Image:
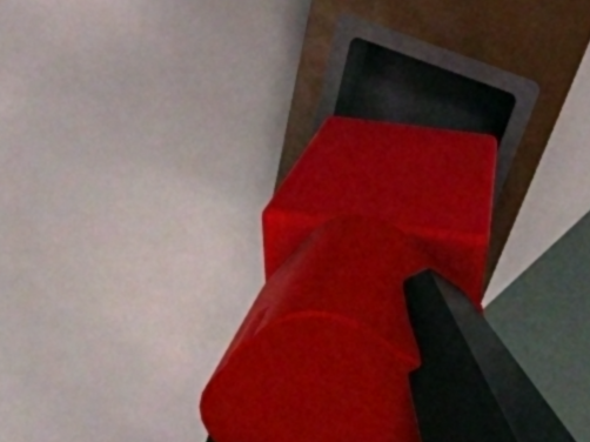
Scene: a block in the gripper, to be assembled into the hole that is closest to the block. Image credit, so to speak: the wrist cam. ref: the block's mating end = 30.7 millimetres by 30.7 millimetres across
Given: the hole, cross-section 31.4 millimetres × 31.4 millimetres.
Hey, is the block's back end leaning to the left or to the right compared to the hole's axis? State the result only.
Right
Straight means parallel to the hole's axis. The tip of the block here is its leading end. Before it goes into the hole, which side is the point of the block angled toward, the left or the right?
It's angled toward the left.
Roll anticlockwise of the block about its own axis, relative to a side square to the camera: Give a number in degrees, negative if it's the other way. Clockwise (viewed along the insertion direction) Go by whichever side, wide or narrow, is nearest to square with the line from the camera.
12
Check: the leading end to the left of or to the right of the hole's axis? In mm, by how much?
0 mm
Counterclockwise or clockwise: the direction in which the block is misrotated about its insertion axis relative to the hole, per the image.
counterclockwise
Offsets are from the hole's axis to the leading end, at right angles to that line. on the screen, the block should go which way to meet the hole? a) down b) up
b
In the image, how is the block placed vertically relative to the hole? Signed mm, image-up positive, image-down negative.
-9 mm
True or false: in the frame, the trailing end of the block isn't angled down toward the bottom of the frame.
False
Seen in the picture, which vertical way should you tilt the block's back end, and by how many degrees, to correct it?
Up, 5°
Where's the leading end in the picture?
x=405, y=203
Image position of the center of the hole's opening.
x=409, y=146
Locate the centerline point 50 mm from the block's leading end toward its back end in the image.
x=349, y=378
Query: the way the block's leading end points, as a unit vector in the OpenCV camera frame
[0.13, -0.55, 0.83]
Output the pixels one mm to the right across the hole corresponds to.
5.2
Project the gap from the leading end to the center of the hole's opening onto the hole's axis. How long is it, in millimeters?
5 mm
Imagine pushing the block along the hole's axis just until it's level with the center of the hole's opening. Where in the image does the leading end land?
x=412, y=192
